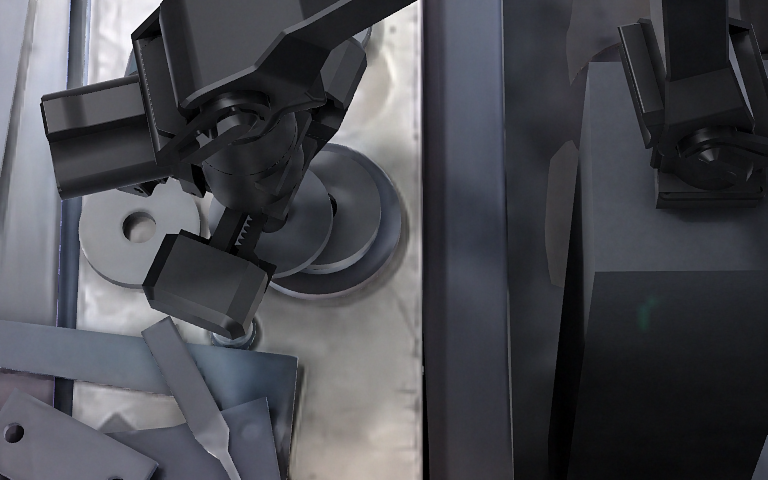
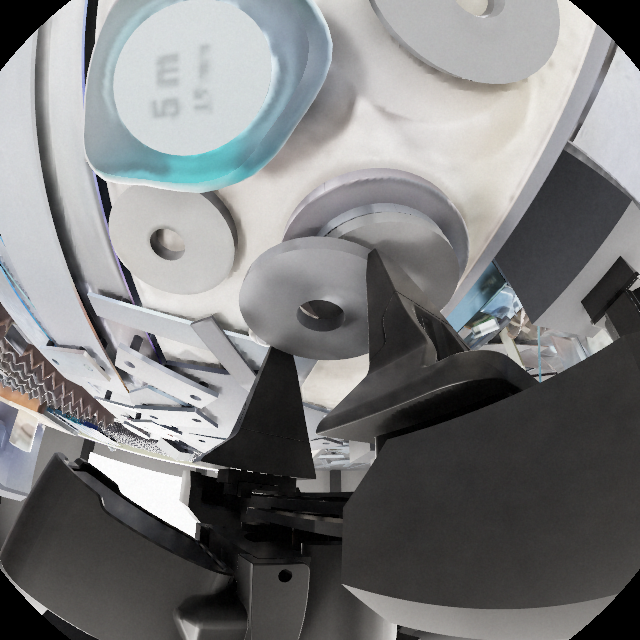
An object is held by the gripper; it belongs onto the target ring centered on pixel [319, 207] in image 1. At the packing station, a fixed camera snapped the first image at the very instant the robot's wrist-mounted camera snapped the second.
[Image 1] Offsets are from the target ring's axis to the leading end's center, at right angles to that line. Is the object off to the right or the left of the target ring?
It's off to the left.
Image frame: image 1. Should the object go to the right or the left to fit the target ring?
It should go to the right.
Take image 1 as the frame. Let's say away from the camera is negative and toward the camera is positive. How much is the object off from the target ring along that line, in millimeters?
+6.0 mm
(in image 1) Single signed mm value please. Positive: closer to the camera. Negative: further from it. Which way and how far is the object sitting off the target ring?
6.0
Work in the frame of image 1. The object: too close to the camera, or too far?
Too close
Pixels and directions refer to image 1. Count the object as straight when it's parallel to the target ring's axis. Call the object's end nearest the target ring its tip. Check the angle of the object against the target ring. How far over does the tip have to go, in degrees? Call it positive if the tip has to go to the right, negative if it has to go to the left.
-5°
